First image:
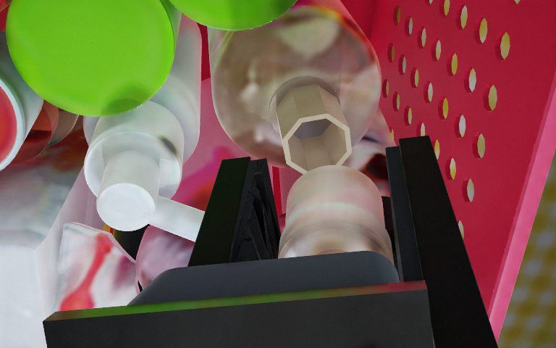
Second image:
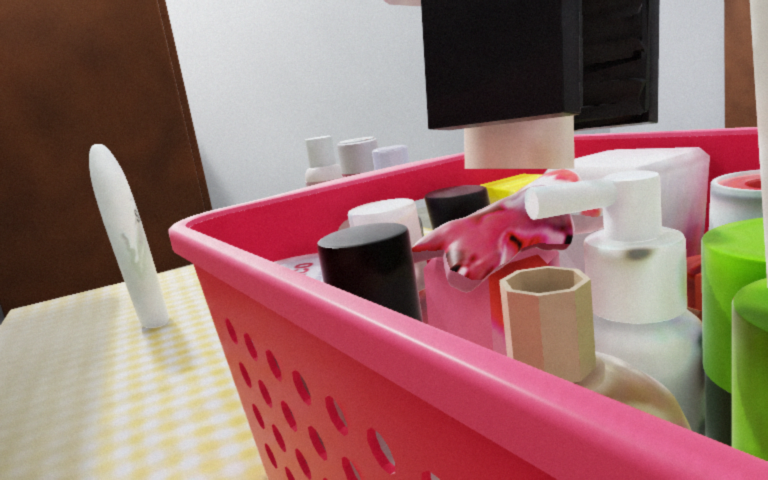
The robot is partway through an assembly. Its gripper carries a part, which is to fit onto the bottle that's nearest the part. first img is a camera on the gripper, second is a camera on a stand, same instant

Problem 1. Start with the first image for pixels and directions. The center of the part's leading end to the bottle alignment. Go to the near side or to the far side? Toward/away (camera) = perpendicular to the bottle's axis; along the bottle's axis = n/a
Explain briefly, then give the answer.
The first image: leading end at [334, 207], bottle at [317, 146]
The second image: leading end at [518, 168], bottle at [542, 279]
Let g be the gap along the axis, d the offset away from the first image's camera, and s the offset to the right in the first image
s ≈ -0.6 mm
In the first image it looks 15.4 mm out along the axis: 0.48 g + 0.88 d = 15.4
In the second image it looks 24.8 mm out along the axis: 0.94 g + 0.12 d - 0.31 s = 24.8
Solving: g = 25.7 mm, d = 3.5 mm
Final answer: near side
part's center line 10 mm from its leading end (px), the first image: [333, 230]
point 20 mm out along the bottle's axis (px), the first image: [329, 182]
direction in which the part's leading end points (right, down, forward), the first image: [0.10, -0.49, 0.86]
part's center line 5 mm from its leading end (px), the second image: [519, 145]
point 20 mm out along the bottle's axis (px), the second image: [535, 193]
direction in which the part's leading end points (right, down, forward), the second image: [0.00, 0.99, 0.12]
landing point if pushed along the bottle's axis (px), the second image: [528, 277]
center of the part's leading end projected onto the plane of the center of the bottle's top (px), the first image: [319, 158]

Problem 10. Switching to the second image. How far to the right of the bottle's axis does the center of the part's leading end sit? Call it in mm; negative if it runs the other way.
-3.2

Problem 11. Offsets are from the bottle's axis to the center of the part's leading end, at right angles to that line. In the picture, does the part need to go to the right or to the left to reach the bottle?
It needs to go to the right.
